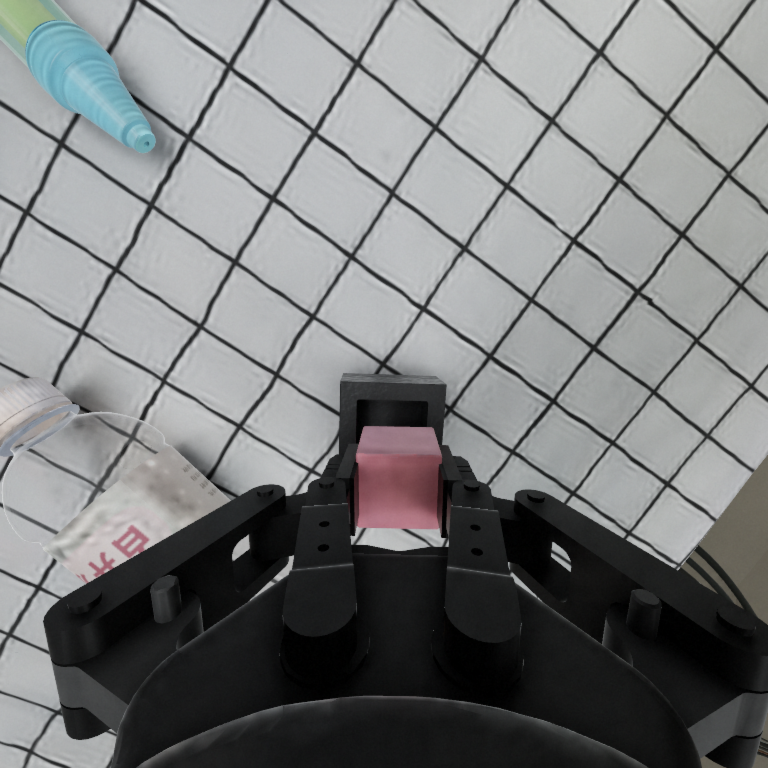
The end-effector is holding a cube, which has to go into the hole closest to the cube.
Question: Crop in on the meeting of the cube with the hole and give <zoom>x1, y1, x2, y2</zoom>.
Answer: <zoom>320, 380, 490, 550</zoom>
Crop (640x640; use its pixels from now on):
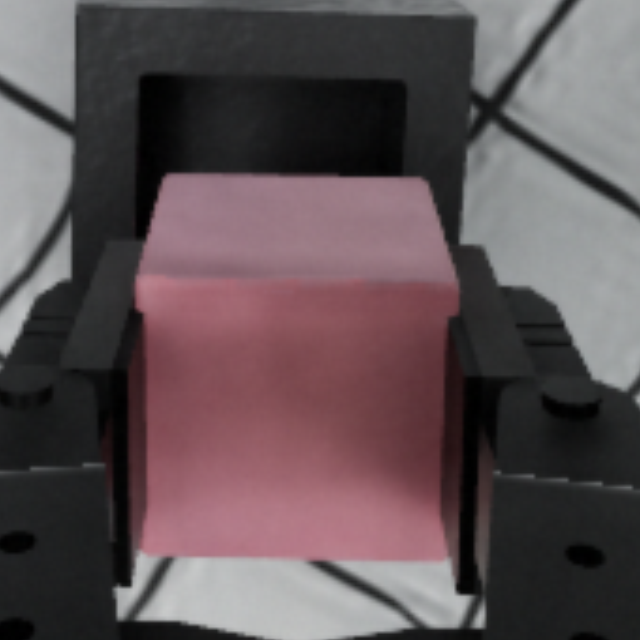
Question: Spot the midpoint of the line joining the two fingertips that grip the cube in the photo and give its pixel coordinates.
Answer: (293, 342)
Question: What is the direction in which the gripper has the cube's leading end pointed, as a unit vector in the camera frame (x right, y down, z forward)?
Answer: [0.03, -0.21, 0.98]
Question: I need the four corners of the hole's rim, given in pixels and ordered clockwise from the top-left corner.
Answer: (138, 72), (408, 80), (392, 327), (130, 323)
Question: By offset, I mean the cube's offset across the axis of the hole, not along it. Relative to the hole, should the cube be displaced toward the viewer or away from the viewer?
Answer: Toward the viewer
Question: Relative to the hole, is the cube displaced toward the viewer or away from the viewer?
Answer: Away from the viewer
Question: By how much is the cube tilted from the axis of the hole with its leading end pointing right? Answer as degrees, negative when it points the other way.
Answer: +5.5
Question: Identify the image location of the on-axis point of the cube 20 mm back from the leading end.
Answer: (294, 367)
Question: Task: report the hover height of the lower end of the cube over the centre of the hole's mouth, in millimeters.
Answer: 12.3 mm
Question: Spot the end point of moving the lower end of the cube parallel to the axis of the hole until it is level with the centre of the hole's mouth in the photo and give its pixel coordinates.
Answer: (284, 258)
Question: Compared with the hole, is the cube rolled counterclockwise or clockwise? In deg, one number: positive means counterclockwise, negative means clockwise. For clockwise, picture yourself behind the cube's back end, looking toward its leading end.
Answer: +2.1
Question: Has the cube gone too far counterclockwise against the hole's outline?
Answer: Yes
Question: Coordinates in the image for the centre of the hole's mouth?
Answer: (268, 203)
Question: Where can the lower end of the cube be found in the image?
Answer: (293, 293)
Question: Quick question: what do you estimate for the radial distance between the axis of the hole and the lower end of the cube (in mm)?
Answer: 8.2 mm
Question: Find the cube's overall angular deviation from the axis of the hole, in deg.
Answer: 5.5°
